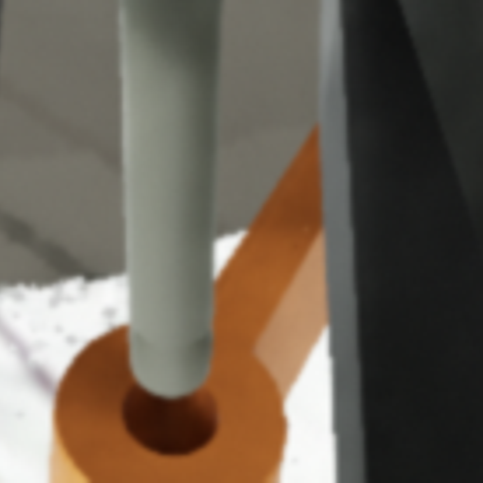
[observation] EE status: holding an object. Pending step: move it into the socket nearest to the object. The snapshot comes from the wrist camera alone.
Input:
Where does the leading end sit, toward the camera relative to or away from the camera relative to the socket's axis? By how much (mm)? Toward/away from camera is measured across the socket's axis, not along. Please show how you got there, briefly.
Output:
Leading end at (170, 361), socket at (170, 413)
Gap along the axis ≈ 6.0 mm
Pushed straight in, it lands at (163, 419)
Its miss has a component of 7.1 px toward the camera
Scale that way ≈ 13.77 px/mm
Offset = 7.1 / 13.77 = 0.5 mm
So: 0.5 mm toward
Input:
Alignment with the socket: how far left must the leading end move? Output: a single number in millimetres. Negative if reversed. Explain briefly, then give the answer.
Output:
Leading end at (170, 361), socket at (170, 413)
Gap along the axis ≈ 6.0 mm
Pushed straight in, it lands at (163, 419)
Its miss has a component of 6.2 px left
Scale that way ≈ 16.35 px/mm
Offset = 6.2 / 16.35 = 0.4 mm
So: -0.4
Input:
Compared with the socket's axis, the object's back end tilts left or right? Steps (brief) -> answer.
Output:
Leading end at (170, 361)
30 mm back along its center line: (171, 66)
If it were straight, that would be at (213, 13)
The difference has a component of 35.3 px left
At about 19.68 px/mm, that's 35.3 / 19.68 = 1.8 mm
Its back end leans asin(1.8 / 30) = 3° that way, so its leading end points right
So: Left
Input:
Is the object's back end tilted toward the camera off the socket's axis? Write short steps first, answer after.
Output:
Leading end at (170, 361)
30 mm back along its center line: (171, 66)
If it were straight, that would be at (213, 13)
The difference has a component of 54.7 px toward the camera
At about 14.27 px/mm, that's 54.7 / 14.27 = 3.8 mm
Its back end leans asin(3.8 / 30) = 7° that way, so its leading end points away from the camera
So: Yes
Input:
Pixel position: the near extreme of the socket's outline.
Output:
(165, 455)
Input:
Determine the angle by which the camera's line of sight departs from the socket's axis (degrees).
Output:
35
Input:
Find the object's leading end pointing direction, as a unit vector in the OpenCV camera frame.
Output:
[0.06, 0.67, 0.74]
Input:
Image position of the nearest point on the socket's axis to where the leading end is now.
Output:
(178, 354)
